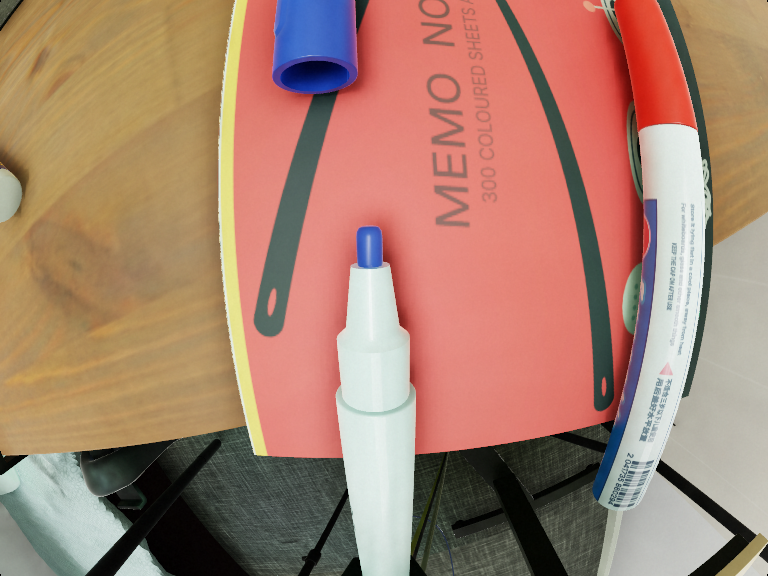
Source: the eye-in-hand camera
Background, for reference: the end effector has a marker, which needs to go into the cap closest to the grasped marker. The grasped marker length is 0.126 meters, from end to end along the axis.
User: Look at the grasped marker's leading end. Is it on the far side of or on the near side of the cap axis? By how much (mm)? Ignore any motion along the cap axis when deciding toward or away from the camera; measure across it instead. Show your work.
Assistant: Leading end at (368, 226), cap at (314, 77)
Gap along the axis ≈ 27.6 mm
Pushed straight in, it lands at (362, 61)
Its miss has a component of 13.7 px to the near side
Scale that way ≈ 2.69 px/mm
Offset = 13.7 / 2.69 = 5.1 mm
So: near side, 5.1 mm
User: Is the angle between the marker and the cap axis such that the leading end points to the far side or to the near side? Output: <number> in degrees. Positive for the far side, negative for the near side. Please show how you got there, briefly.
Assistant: If it were straight, the marker would be seen about 88° from end-on
It's seen about 95° from end-on
Its rear end leans 95 - 88 = 7° to the far side, so its leading end points to the near side
So: -7
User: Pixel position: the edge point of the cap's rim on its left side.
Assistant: (280, 80)
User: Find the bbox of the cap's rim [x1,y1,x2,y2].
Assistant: [280, 60, 349, 91]
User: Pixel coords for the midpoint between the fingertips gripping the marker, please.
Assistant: (386, 567)
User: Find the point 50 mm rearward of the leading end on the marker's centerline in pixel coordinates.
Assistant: (379, 470)
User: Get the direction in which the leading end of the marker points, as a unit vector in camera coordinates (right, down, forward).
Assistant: [-0.03, -0.96, -0.28]
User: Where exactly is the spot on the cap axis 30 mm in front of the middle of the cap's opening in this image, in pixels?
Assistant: (318, 244)
